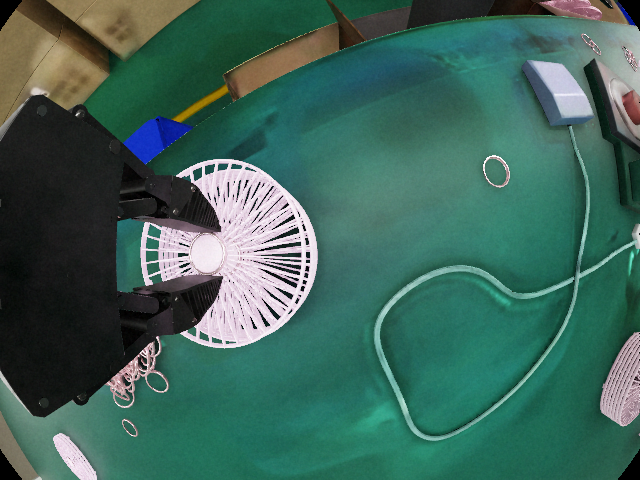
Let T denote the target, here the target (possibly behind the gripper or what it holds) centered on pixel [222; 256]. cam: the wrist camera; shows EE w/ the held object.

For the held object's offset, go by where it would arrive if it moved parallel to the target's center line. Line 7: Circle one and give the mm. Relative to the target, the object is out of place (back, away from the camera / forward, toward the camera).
Back, away from the camera, 2.4 mm

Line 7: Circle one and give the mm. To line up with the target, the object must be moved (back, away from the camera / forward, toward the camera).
Forward, toward the camera, 2.4 mm

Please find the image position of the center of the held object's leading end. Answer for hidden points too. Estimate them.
[213, 253]

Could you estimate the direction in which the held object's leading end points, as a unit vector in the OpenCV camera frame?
[0.10, 0.04, 0.99]

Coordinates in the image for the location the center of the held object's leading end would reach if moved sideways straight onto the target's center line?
[216, 256]

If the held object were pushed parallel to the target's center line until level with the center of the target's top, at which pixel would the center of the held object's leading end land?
[219, 253]

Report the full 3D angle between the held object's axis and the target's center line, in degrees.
1
